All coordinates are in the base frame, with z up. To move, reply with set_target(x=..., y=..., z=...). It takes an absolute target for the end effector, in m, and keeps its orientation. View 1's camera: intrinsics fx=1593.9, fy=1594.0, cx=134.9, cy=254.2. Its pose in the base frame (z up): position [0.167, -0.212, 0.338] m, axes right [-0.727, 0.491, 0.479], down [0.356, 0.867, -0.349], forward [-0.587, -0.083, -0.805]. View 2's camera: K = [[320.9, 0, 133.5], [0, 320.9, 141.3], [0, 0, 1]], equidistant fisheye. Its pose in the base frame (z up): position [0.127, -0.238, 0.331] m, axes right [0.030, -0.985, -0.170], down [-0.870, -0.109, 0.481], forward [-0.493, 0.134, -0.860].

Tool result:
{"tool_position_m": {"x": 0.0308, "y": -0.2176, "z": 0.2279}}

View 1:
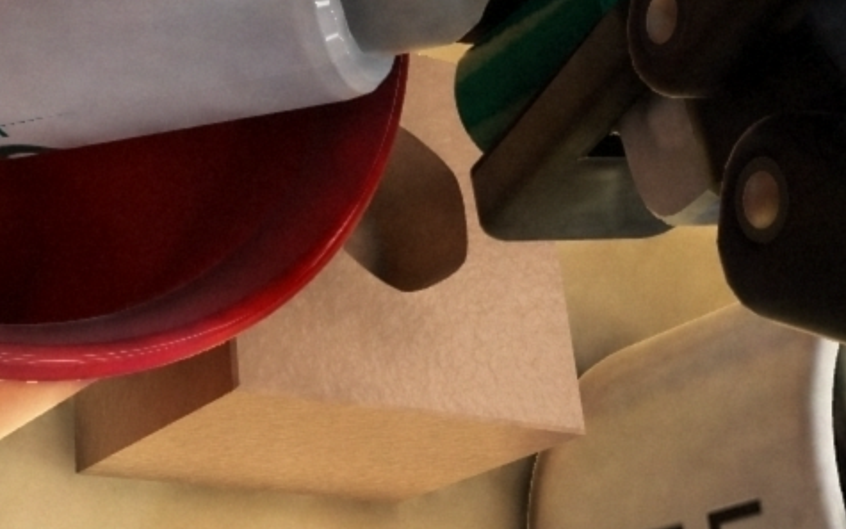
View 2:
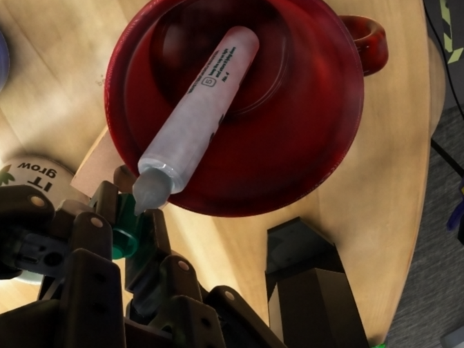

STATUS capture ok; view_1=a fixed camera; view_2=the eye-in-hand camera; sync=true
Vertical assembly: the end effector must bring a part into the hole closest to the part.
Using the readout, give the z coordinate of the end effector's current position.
0.2279 m
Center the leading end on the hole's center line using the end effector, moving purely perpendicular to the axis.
set_target(x=0.0233, y=-0.2158, z=0.2279)
